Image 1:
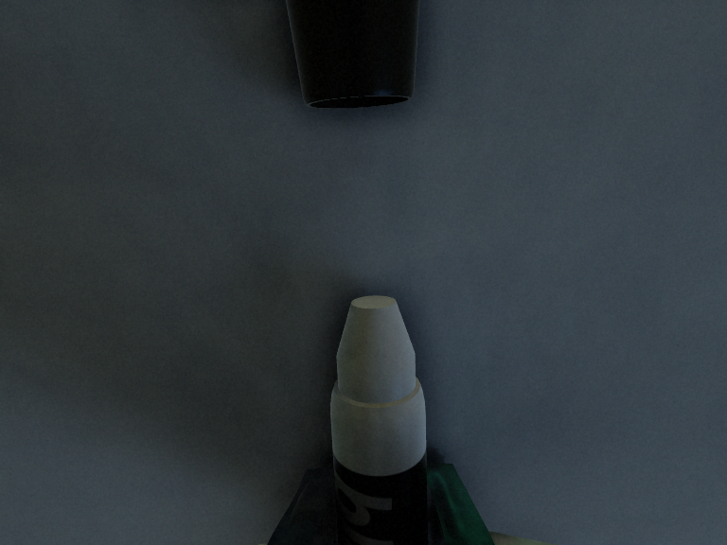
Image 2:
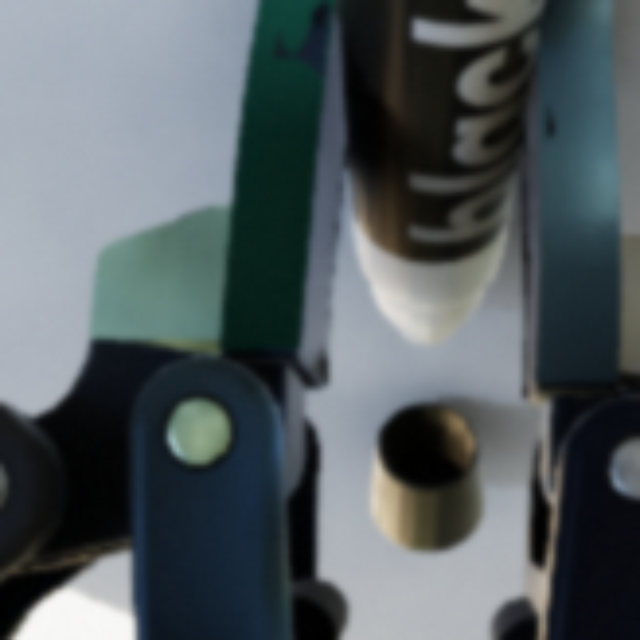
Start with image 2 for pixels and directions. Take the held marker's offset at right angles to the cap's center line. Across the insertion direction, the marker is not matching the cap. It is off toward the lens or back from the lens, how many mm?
Back from the lens, 2 mm.

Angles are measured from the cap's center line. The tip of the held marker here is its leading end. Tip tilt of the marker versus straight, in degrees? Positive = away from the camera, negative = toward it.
+5°

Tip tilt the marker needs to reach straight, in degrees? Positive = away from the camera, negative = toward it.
-5°
